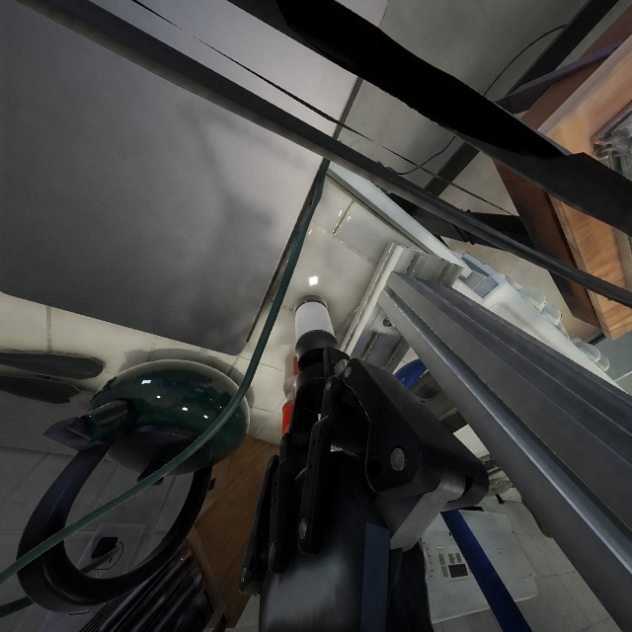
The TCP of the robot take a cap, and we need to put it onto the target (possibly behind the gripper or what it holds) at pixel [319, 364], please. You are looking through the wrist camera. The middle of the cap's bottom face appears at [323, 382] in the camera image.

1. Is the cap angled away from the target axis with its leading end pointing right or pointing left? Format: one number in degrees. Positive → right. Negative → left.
0
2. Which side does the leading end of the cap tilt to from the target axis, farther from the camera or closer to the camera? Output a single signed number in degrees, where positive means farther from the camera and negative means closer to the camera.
1
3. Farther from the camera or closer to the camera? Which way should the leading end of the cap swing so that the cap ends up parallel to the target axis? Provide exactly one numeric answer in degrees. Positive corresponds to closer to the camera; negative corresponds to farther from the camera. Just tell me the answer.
1
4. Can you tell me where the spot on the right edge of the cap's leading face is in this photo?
[350, 377]
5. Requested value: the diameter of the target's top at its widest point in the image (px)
43 px
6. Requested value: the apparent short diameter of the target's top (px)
30 px
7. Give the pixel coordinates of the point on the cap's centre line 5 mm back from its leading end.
[323, 387]
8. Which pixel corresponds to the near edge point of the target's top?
[316, 348]
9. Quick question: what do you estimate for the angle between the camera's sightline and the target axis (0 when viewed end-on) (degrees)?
46°
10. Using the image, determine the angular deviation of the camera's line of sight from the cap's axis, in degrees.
50°
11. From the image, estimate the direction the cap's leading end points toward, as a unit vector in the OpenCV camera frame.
[-0.10, -0.51, 0.85]
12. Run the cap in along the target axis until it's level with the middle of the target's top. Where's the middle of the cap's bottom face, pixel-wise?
[319, 361]
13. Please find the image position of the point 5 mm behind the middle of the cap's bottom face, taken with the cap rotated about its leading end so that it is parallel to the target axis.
[323, 387]
